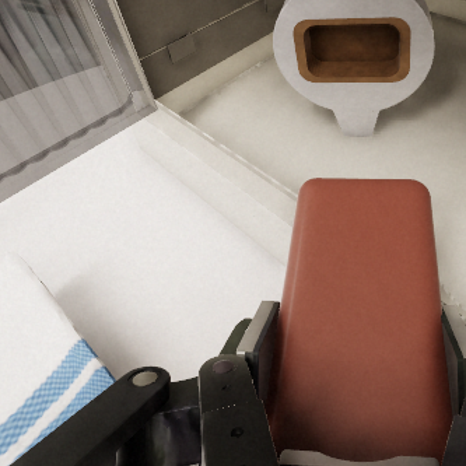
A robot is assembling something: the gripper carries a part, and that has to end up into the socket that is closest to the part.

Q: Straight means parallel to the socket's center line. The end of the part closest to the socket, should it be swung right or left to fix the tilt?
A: It should be swung right.

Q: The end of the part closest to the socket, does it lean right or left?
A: It leans left.

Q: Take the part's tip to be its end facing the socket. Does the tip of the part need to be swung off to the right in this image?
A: Yes.

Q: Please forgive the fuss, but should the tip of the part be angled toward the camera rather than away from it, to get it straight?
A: No

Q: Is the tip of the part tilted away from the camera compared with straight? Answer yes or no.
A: no

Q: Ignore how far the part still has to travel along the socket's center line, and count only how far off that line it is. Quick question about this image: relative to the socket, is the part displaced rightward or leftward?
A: It's displaced rightward.

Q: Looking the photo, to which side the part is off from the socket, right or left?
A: Right

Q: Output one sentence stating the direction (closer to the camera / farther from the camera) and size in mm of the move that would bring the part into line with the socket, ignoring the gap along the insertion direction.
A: Move it 9.7 mm closer to the camera.
